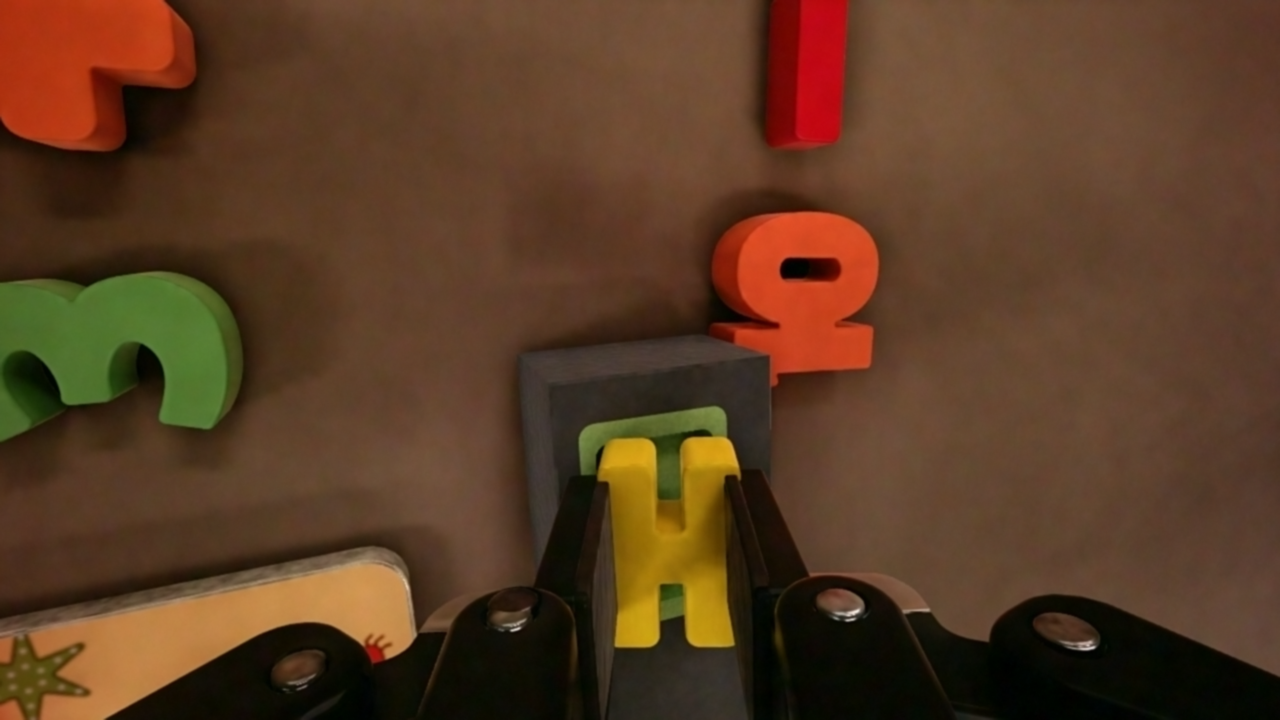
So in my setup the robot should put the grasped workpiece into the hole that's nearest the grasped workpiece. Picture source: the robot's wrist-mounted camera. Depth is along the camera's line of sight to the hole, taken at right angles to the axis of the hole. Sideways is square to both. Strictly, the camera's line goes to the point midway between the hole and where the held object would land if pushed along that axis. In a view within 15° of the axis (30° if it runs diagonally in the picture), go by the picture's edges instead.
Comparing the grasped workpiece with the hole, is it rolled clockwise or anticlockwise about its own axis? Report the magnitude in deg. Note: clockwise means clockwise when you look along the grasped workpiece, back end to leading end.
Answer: 0.5° clockwise
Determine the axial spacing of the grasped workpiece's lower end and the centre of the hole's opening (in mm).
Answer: 6
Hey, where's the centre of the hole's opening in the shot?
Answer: (659, 520)
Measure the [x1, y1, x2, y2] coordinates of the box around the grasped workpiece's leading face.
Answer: [603, 435, 733, 604]
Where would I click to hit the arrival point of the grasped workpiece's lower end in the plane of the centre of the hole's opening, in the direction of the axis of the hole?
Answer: (657, 510)
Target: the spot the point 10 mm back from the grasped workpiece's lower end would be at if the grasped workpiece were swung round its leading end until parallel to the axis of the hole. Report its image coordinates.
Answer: (693, 547)
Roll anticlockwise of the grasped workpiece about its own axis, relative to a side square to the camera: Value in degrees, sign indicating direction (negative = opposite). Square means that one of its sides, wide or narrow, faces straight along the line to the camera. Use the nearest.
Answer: 0.2
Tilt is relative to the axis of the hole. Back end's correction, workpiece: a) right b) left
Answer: a
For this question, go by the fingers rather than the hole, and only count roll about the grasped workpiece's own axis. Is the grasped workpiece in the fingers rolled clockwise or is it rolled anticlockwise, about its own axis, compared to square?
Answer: clockwise
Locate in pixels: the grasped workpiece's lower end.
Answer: (670, 522)
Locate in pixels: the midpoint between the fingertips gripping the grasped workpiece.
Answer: (670, 529)
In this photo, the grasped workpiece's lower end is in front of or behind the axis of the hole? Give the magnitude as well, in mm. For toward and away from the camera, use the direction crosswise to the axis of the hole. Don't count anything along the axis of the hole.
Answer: 2 mm in front
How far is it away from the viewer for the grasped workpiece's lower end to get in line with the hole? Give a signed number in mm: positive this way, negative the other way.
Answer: 2
